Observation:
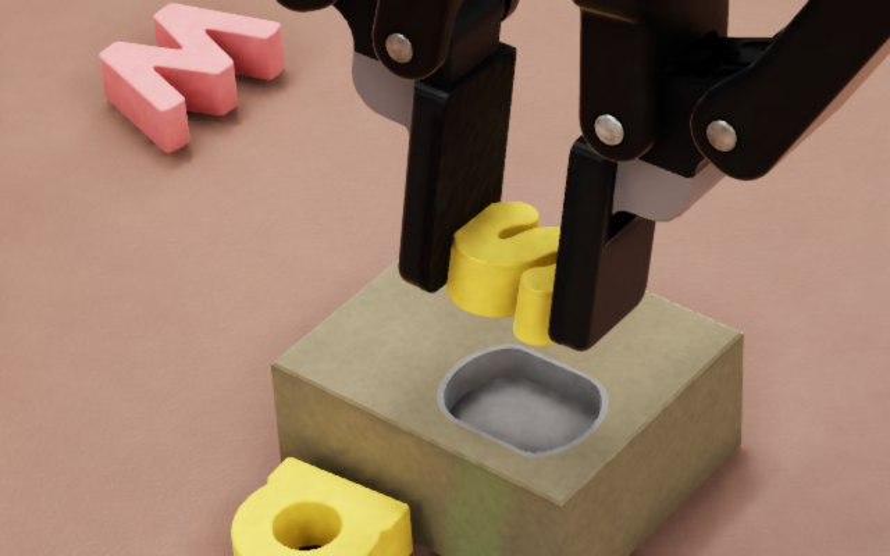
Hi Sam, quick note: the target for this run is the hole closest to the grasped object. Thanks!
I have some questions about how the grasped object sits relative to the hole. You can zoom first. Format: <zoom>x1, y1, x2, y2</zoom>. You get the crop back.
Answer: <zoom>270, 166, 660, 556</zoom>
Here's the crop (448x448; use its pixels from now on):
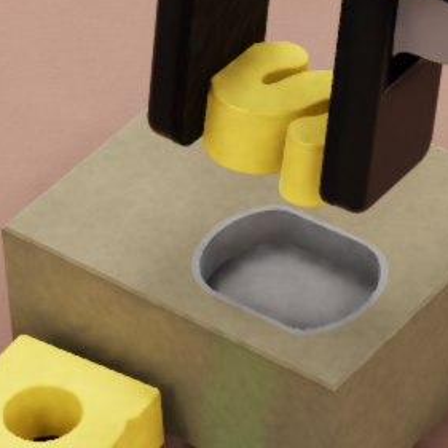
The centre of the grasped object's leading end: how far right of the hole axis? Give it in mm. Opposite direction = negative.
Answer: 1
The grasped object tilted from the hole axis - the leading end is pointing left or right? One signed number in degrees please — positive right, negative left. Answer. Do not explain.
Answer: -9
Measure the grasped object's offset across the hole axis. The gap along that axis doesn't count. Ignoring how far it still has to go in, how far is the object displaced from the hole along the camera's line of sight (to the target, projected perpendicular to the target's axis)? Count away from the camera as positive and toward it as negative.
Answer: -1 mm
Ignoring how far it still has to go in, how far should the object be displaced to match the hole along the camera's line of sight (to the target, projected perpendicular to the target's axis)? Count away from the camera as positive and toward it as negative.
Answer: +1 mm
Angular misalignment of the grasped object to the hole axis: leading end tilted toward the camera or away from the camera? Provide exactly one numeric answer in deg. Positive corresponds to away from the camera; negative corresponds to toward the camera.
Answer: -4
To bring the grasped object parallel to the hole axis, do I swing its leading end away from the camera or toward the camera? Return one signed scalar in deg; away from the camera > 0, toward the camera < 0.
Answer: 4
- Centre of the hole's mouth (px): (289, 268)
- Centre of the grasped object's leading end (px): (289, 154)
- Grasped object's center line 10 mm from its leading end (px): (298, 96)
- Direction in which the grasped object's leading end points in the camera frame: [-0.11, 0.81, 0.57]
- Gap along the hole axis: 23 mm
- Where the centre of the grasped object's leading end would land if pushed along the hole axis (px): (293, 274)
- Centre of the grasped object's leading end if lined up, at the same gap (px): (284, 147)
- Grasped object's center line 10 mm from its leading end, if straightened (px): (287, 98)
